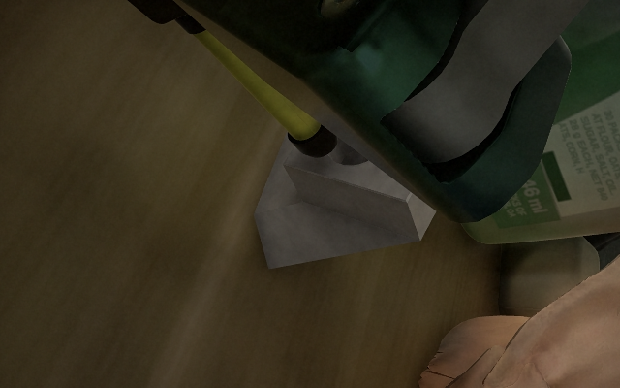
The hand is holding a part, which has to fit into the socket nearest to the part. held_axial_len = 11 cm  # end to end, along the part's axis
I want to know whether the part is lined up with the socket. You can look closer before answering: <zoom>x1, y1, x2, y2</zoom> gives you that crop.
<zoom>230, 60, 440, 270</zoom>
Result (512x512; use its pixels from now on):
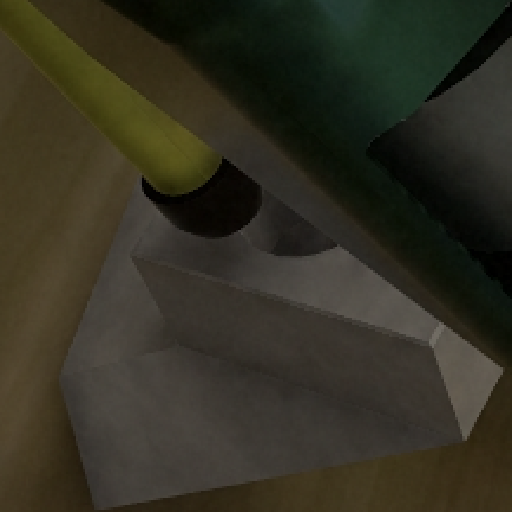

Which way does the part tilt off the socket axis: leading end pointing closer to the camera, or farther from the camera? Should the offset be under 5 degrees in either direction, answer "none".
closer

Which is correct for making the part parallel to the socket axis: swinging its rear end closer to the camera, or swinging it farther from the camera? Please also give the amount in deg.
6 degrees closer
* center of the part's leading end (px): (224, 207)
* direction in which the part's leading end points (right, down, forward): [0.47, 0.57, 0.68]

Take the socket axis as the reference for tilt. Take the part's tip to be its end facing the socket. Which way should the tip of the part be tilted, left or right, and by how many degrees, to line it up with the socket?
Left, 9 degrees

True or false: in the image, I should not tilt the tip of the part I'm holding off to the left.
False

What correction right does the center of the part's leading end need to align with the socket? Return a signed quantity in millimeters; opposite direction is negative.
10

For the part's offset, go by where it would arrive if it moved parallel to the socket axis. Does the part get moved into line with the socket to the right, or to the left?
right
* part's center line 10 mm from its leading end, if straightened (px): (198, 152)
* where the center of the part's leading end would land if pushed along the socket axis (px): (238, 237)
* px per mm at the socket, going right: 8.3

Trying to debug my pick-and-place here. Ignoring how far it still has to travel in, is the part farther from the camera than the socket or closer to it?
Closer
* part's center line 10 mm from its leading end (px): (184, 152)
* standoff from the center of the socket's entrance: 6 mm
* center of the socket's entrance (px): (307, 197)
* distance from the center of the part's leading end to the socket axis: 10 mm
